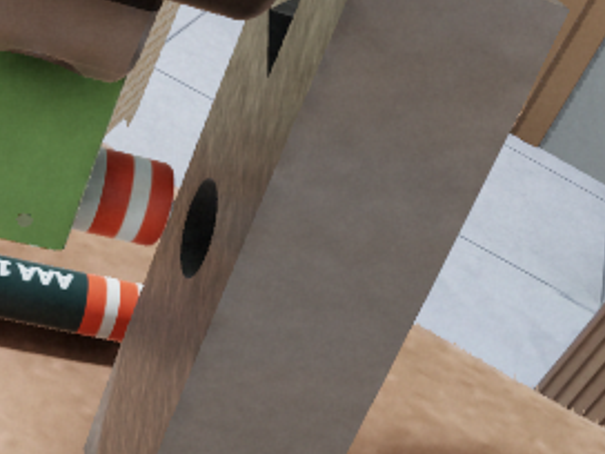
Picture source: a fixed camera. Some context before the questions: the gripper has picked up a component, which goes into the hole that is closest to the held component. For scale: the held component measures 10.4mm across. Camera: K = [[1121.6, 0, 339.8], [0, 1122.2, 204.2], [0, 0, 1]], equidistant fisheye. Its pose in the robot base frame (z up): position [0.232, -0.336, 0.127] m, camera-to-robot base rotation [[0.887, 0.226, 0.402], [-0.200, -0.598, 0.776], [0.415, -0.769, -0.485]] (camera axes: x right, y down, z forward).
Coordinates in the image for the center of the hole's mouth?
(198, 228)

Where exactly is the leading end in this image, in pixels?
(169, 207)

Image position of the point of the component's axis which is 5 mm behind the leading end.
(131, 198)

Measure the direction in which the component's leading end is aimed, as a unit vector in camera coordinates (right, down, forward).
[0.89, 0.22, 0.40]

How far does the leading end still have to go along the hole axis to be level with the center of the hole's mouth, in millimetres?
4.4 mm

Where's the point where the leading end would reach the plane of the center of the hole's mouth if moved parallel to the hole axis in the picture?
(203, 215)

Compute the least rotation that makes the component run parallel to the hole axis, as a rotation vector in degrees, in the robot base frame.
[0, 0, 0]

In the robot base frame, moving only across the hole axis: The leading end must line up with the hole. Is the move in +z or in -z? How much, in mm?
2.0 mm -z

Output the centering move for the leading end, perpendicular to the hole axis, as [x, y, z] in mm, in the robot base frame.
[0.0, 0.0, -2.0]
